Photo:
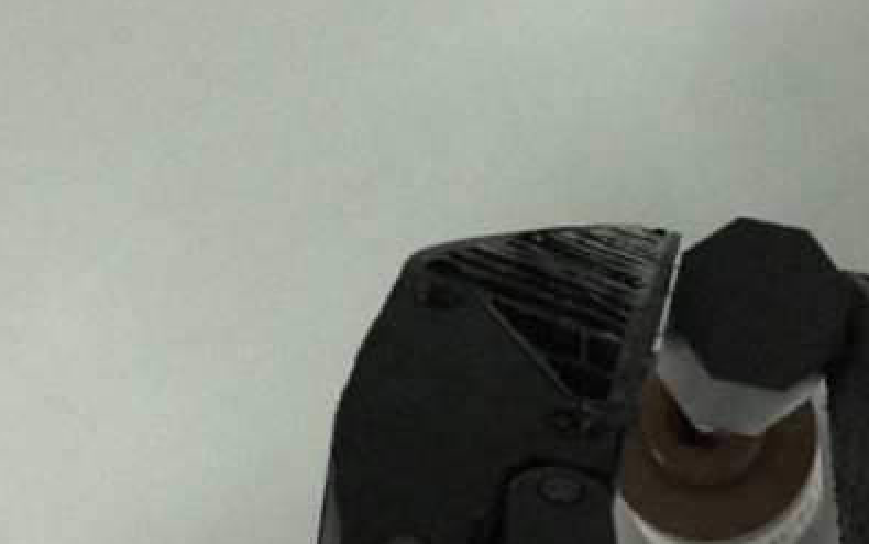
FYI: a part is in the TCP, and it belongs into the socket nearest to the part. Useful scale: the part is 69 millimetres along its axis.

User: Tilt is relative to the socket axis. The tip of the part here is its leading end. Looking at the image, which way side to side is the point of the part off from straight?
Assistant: Left
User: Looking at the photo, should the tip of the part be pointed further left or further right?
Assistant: It should be pointed further right.
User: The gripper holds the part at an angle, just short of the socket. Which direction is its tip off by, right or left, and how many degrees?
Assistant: Left, 10 degrees
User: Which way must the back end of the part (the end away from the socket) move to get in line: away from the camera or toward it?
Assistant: Away from the camera
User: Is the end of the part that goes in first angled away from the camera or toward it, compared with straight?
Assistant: away
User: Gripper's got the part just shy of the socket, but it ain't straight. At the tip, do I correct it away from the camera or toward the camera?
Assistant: Toward
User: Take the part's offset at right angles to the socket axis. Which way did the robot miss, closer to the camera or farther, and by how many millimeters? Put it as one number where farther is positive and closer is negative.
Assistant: -2.6 mm
